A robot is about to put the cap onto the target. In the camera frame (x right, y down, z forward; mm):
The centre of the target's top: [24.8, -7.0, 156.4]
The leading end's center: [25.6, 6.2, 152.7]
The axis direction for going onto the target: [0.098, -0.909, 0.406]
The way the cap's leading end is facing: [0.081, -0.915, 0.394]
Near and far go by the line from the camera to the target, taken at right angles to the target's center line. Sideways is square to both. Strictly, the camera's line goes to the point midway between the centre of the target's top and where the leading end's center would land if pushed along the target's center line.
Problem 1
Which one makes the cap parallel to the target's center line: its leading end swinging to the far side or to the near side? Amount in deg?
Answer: 0.9° to the far side

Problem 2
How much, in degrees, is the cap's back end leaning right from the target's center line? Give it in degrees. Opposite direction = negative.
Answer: 0.9

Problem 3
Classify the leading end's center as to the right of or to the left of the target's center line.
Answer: right

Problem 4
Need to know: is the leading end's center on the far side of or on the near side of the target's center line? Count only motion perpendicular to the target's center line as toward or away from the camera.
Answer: far side
